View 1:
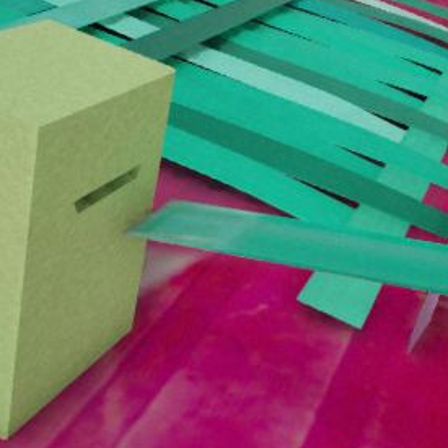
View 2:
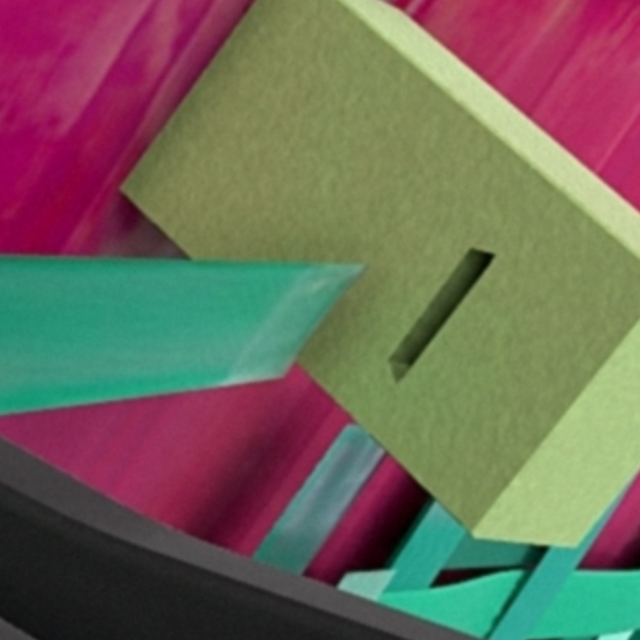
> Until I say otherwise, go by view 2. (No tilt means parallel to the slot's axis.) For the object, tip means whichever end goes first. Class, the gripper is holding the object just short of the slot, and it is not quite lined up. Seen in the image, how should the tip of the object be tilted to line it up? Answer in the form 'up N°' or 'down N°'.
down 5°
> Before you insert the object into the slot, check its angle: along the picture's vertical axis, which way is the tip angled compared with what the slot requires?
Up
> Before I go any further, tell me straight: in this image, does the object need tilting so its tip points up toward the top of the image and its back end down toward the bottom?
No
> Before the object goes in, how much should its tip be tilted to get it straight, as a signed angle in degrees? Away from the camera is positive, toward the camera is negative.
-14°
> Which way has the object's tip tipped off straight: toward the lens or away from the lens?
Away from the lens, by 14°.
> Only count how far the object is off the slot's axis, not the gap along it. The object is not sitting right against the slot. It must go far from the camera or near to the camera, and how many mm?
Near to the camera, by 11.5 mm.
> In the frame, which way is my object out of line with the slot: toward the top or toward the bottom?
bottom
